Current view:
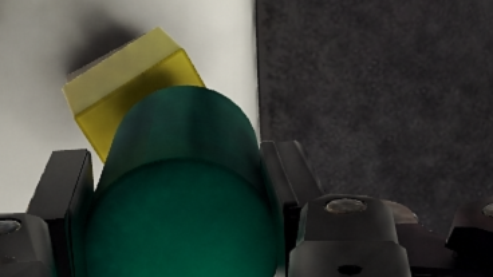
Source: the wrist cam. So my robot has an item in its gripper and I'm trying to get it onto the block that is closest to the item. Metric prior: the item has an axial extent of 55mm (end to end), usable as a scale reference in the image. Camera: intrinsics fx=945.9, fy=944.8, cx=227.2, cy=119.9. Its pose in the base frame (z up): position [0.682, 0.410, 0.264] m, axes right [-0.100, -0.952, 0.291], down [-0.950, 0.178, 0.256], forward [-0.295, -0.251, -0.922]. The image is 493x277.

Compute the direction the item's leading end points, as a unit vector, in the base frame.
[-0.04, -0.25, -0.97]
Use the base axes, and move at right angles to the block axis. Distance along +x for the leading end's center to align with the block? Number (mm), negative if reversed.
-1.6
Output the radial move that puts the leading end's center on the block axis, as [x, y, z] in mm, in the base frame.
[-1.6, 0.2, 0.0]
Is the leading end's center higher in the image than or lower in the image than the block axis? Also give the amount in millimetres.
1.7 mm higher
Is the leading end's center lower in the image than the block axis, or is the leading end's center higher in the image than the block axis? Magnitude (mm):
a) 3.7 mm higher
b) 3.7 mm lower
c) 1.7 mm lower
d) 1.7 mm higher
d
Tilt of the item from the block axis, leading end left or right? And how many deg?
14° right
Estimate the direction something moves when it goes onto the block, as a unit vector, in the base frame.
[0.00, 0.00, -1.00]
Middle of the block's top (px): [160, 133]
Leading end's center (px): [185, 155]
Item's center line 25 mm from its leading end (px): [185, 194]
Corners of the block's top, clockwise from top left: [72, 114], [184, 47], [242, 151], [136, 217]
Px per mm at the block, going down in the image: 4.1
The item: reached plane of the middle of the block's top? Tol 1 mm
No
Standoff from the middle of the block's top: 22.9 mm
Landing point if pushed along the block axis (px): [160, 126]
